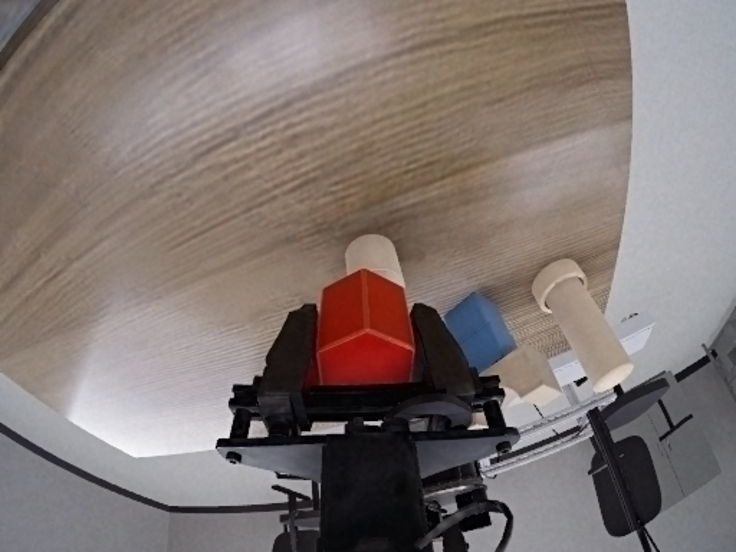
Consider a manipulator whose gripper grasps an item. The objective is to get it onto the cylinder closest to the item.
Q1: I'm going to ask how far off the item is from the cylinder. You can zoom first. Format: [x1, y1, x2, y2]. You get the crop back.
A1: [260, 240, 450, 430]
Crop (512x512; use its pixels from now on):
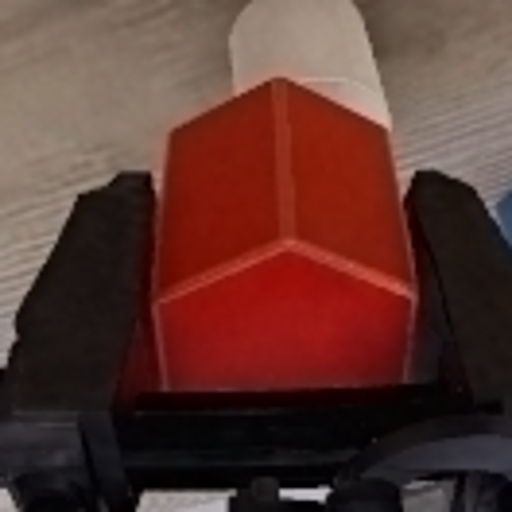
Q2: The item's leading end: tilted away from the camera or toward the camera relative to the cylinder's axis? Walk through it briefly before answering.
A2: If it were straight, the item would be seen about 47° from end-on
It's seen about 40° from end-on
Its rear end leans 47 - 40 = 7° toward the camera, so its leading end points away from the camera
Answer: away
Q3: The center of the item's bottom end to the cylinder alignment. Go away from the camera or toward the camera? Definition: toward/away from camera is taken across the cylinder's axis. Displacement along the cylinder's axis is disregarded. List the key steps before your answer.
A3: Leading end at (278, 176), cylinder at (316, 136)
Gap along the axis ≈ 10.5 mm
Pushed straight on, it lands at (272, 135)
Its miss has a component of 9.3 px toward the camera
Scale that way ≈ 3.78 px/mm
Offset = 9.3 / 3.78 = 2.5 mm
Answer: away
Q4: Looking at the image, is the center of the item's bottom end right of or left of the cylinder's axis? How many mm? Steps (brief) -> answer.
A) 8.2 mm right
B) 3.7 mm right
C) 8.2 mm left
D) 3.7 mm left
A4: Leading end at (278, 176), cylinder at (316, 136)
Gap along the axis ≈ 10.5 mm
Pushed straight on, it lands at (272, 135)
Its miss has a component of 43.7 px left
Scale that way ≈ 5.36 px/mm
Offset = 43.7 / 5.36 = 8.2 mm
Answer: C
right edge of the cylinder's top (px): (392, 123)
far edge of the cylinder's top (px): (324, 187)
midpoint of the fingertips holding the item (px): (279, 225)
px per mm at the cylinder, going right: 5.3
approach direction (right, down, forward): [-0.12, -0.67, 0.73]
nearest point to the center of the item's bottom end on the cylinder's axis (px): (324, 177)
